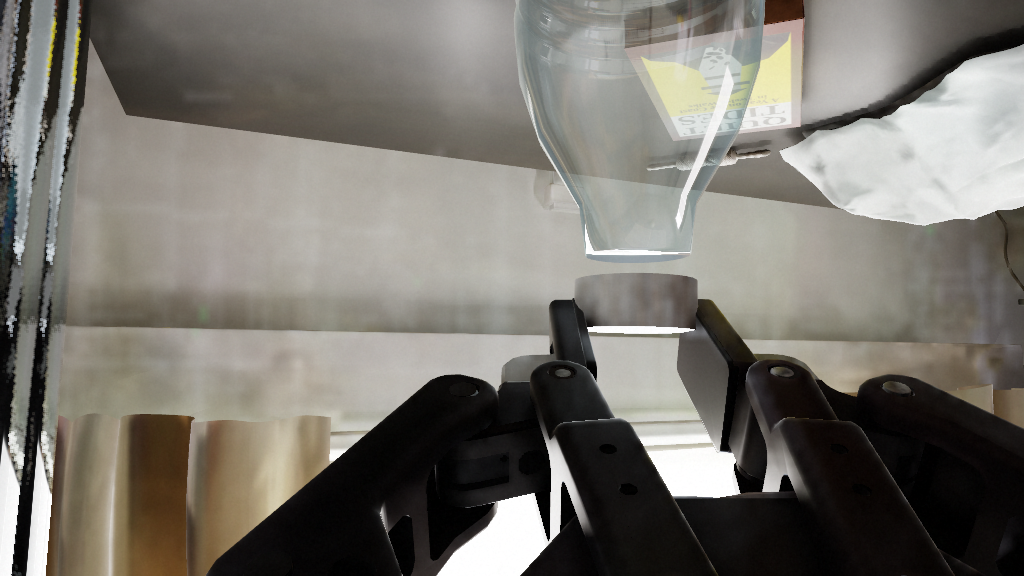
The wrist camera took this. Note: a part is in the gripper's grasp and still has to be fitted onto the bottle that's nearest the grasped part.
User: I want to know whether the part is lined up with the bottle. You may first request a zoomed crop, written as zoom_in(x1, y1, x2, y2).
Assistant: zoom_in(520, 170, 710, 360)
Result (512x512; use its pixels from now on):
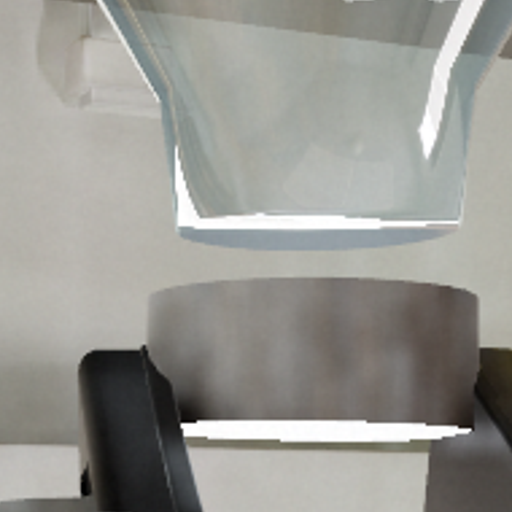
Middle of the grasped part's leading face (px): x=309, y=299
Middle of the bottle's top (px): x=317, y=230
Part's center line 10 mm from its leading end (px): x=309, y=409
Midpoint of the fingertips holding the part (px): x=293, y=439
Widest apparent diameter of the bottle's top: 288 px
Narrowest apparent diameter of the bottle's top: 46 px
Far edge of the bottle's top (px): x=317, y=251
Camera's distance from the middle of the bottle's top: 16.3 cm
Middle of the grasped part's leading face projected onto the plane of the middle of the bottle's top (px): x=308, y=237
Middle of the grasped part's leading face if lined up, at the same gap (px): x=318, y=294
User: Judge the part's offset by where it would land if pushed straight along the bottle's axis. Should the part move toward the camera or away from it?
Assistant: toward
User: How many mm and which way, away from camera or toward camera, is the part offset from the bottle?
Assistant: 3.9 mm away from the camera.
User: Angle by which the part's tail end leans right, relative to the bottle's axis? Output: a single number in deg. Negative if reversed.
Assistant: -1
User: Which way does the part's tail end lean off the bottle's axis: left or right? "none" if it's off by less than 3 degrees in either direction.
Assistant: none
